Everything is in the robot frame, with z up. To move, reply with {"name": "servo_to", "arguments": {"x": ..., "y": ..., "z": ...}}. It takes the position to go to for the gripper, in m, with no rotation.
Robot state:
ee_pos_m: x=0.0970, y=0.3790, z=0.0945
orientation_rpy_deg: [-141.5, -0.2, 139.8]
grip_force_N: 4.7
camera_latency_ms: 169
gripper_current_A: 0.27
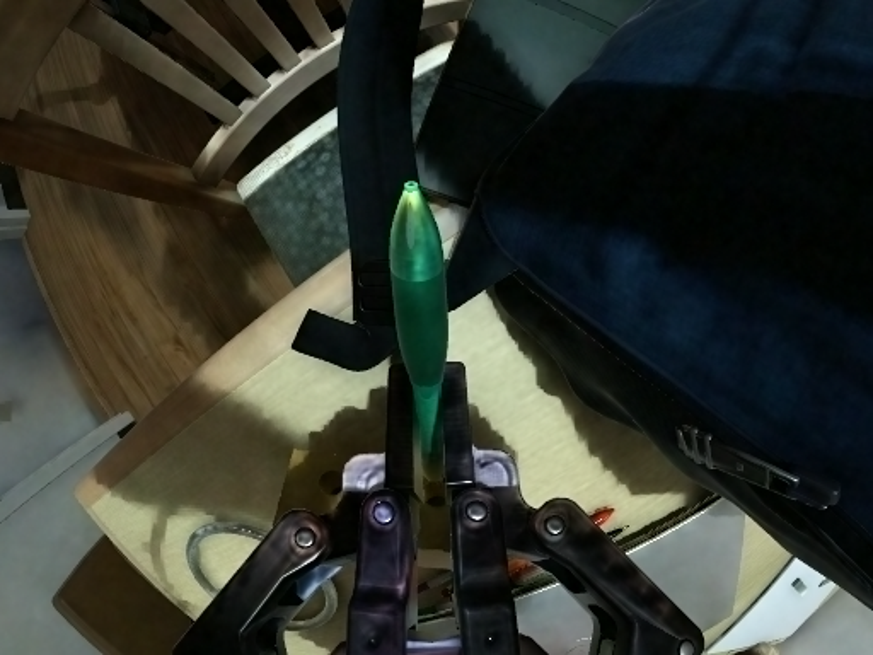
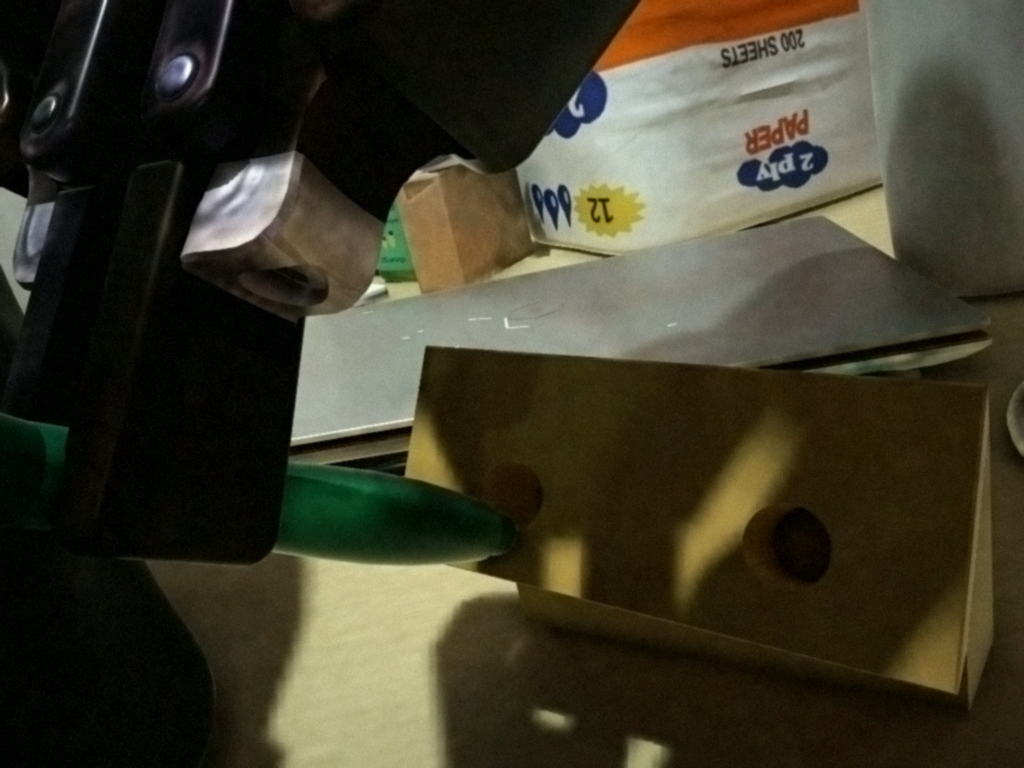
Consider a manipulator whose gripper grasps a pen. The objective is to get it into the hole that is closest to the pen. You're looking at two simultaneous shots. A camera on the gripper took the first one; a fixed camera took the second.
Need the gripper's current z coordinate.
0.0945 m
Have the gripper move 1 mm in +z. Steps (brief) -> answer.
Now at x=0.0970, y=0.3790, z=0.0945
Move by x=0.0000, y=0.0000, z=0.0010
x: 0.0970 + 0.0000 = 0.0970
y: 0.3790 + 0.0000 = 0.3790
z: 0.0945 + 0.0010 = 0.0955
Answer: {"name": "servo_to", "arguments": {"x": 0.0970, "y": 0.3790, "z": 0.0955}}
